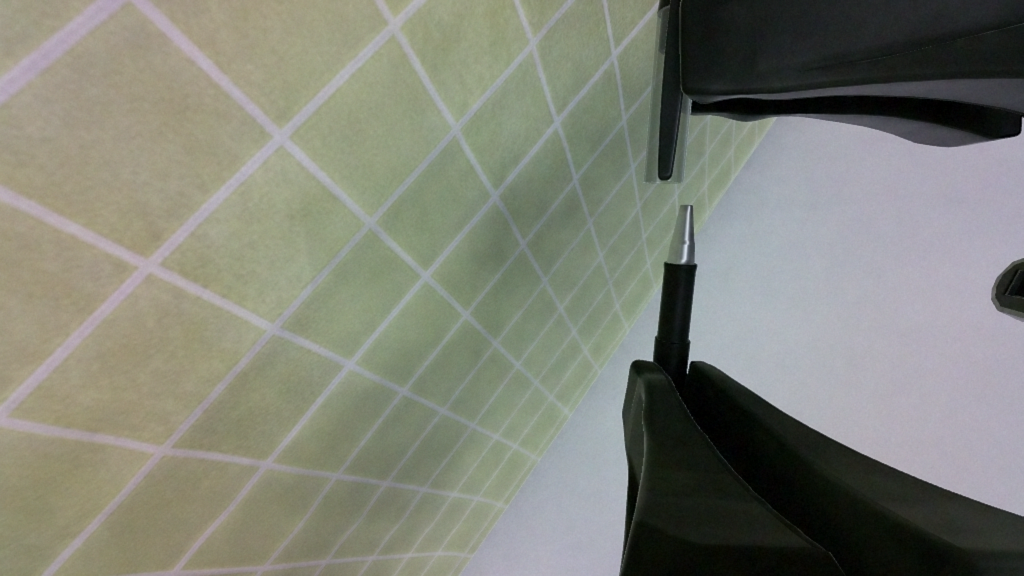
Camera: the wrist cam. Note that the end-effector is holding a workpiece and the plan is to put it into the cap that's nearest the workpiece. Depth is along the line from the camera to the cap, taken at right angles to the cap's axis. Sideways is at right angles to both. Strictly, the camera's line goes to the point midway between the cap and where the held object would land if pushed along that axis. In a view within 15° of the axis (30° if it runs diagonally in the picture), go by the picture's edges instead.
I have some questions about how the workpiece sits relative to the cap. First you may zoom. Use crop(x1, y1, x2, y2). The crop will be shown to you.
crop(590, 130, 750, 290)
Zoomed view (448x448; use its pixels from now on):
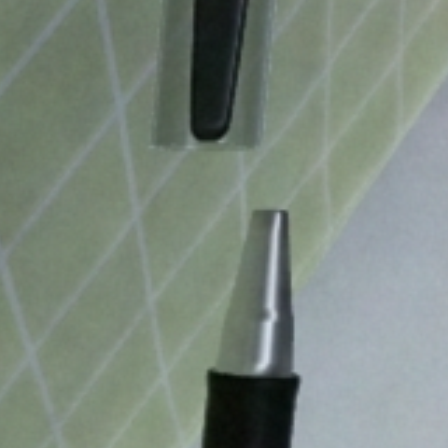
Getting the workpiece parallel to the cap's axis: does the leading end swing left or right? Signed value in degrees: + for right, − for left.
0
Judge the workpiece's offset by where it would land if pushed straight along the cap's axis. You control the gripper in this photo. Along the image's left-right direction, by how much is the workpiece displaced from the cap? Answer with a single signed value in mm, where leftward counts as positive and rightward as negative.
-6 mm
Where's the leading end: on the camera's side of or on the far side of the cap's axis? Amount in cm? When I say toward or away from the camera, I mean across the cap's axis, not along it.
Hard to tell from this view: somewhere between 0.1 cm to the camera's side and 1.6 cm to the far side. A closer look or another angle would help.
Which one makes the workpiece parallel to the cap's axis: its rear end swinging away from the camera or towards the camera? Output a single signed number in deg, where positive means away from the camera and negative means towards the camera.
1
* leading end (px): (270, 209)
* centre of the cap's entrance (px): (204, 147)
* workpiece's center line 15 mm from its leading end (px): (253, 368)
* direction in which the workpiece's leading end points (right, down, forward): [0.03, -0.98, -0.18]
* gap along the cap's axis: 0.5 cm
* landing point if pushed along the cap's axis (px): (276, 151)
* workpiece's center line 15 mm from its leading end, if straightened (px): (254, 368)
